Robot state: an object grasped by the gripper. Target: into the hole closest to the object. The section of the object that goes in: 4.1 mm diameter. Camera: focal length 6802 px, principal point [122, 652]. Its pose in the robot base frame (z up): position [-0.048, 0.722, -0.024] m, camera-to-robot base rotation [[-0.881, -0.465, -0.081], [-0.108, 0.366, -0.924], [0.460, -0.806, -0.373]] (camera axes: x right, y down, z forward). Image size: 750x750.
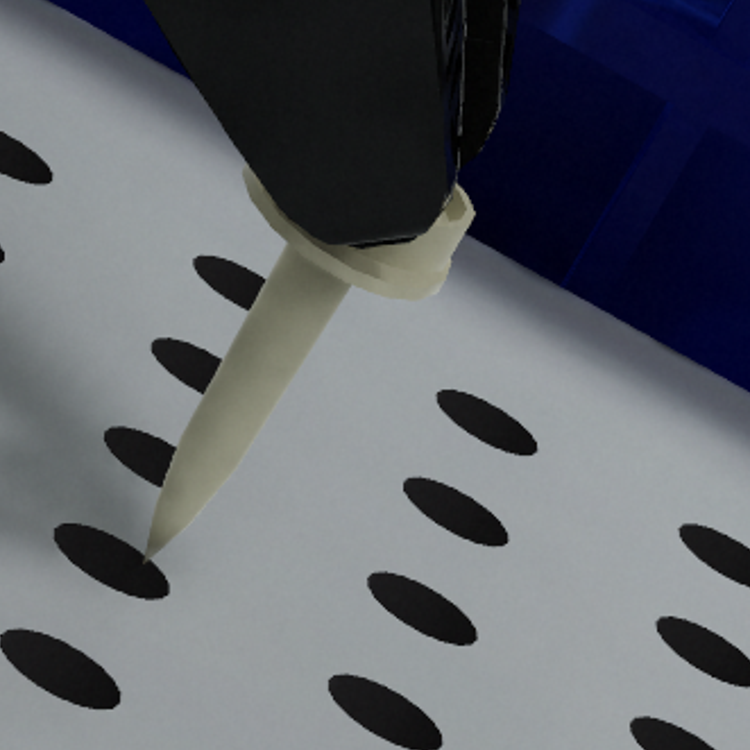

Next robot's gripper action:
Shift the object 2.3 mm left. Then guide it straight in.

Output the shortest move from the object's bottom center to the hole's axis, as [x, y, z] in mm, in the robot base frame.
[2.4, 1.6, 0.0]

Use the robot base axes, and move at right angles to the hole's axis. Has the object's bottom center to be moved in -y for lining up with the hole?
No

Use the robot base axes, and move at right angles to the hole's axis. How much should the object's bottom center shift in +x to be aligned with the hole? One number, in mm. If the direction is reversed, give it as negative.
2.4
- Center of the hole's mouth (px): [111, 561]
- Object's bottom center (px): [143, 564]
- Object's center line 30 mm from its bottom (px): [327, 250]
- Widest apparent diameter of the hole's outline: 131 px
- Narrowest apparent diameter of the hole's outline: 47 px
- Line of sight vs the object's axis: 68°
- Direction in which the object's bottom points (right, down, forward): [-0.47, 0.80, 0.38]
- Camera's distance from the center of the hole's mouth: 52.9 cm
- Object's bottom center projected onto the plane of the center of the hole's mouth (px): [140, 568]
